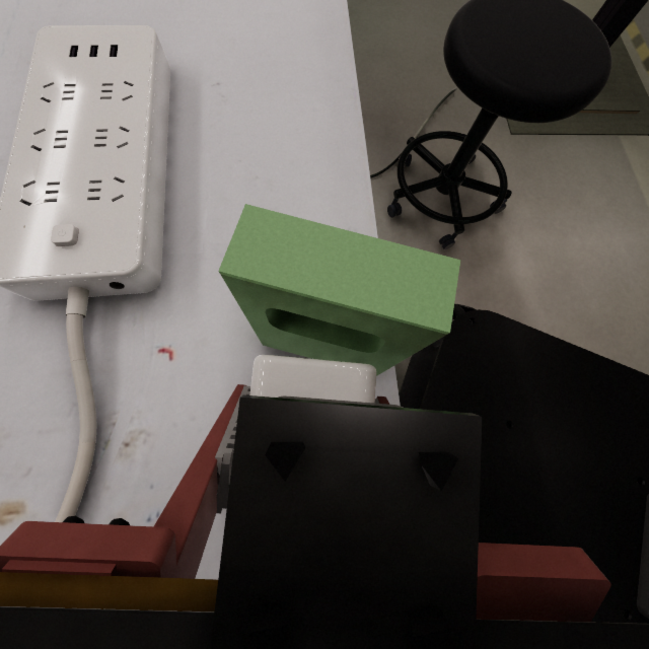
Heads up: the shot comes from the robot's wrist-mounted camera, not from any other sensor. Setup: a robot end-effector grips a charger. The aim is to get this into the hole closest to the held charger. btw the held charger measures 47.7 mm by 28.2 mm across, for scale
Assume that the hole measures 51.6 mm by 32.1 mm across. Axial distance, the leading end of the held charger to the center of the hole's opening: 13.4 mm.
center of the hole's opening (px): (323, 332)
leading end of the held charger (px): (316, 359)
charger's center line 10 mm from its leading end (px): (314, 384)
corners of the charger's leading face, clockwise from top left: (251, 353), (265, 354), (369, 364), (379, 365)
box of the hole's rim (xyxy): [265, 308, 384, 352]
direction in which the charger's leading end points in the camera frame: [0.09, -0.99, 0.11]
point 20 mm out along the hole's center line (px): (311, 376)
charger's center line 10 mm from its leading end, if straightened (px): (309, 383)
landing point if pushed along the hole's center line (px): (324, 328)
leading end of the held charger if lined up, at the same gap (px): (315, 361)

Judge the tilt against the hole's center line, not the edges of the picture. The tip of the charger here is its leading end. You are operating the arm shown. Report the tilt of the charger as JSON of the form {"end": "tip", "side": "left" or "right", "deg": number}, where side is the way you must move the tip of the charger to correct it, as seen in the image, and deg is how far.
{"end": "tip", "side": "right", "deg": 10}

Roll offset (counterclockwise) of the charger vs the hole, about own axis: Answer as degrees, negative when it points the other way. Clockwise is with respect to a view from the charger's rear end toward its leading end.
2

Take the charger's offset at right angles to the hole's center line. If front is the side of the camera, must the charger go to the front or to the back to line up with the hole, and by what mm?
To the back, 6 mm.

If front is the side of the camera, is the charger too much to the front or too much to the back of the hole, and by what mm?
Too much to the front, 6 mm.

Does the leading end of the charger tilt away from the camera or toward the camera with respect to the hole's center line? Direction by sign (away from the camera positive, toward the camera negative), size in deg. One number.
-11

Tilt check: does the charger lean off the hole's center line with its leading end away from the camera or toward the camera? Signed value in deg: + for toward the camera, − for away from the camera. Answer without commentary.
11
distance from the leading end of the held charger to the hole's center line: 6 mm
